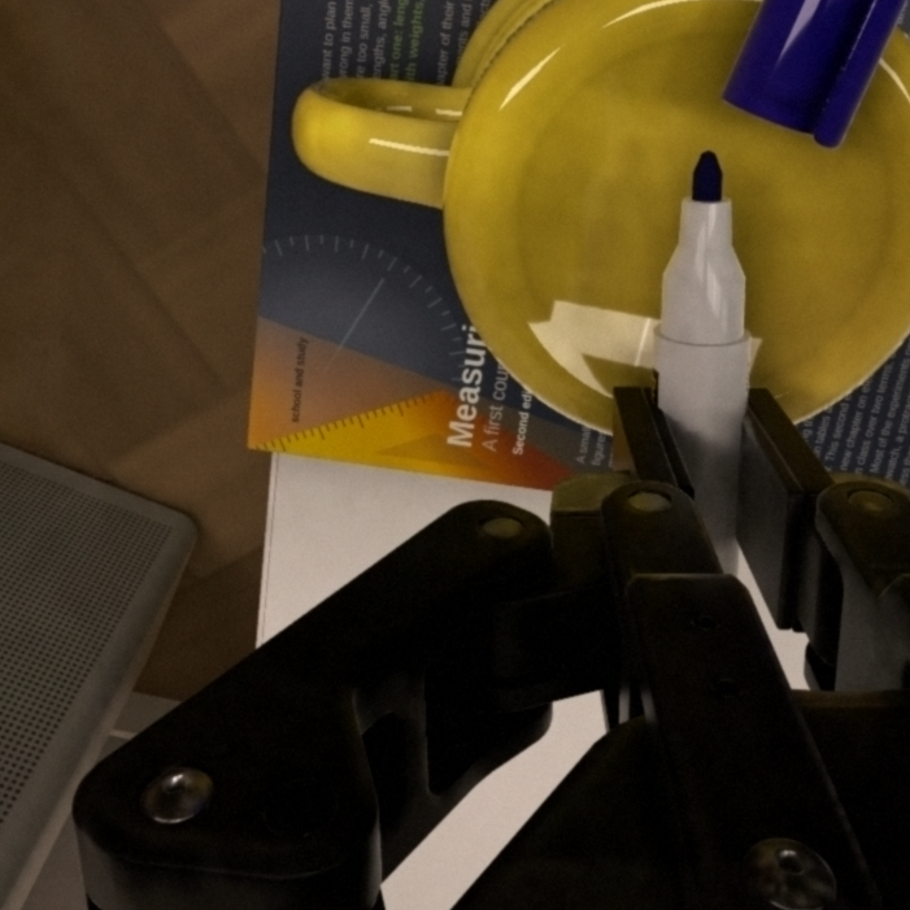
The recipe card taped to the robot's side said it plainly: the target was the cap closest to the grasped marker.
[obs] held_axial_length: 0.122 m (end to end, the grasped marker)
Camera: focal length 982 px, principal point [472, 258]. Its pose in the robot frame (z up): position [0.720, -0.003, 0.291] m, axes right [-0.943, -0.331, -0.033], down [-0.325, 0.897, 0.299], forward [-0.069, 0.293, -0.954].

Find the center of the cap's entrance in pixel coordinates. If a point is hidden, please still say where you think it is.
[768, 116]
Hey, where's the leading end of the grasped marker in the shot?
[708, 150]
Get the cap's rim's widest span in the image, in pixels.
89 px
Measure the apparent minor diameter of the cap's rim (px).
7 px
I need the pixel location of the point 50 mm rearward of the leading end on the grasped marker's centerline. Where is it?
[696, 459]
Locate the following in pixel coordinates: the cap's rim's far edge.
[768, 113]
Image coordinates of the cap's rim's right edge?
[809, 133]
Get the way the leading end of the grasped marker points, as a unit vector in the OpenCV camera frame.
[-0.01, -0.98, -0.22]
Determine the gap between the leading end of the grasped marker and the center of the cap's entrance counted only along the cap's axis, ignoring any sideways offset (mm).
7.2 mm
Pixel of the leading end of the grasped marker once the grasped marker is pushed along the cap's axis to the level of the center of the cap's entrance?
[728, 104]
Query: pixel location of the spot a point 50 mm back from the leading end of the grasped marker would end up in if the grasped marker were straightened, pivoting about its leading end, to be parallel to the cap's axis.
[586, 428]
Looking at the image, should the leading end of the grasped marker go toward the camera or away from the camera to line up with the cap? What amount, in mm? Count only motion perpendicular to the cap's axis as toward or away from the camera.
Unclear from this view: probably between 3.0 mm toward and 8.0 mm away. I'd look again from closer, or from another side.
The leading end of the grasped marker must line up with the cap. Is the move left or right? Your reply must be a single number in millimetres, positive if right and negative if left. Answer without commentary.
6.0
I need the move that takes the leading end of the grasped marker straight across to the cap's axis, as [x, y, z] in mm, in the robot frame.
[-7.4, -0.1, -4.1]
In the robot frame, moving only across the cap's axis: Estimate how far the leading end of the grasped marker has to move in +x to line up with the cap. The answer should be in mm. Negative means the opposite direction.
-7.4
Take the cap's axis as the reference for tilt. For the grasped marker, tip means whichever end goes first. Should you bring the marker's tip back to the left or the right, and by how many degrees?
The right, 21°
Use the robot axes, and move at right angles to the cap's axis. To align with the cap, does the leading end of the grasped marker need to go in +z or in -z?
-z
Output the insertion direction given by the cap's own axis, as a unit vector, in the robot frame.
[0.00, -1.00, 0.02]
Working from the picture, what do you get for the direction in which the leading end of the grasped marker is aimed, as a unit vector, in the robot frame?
[0.35, -0.93, -0.08]
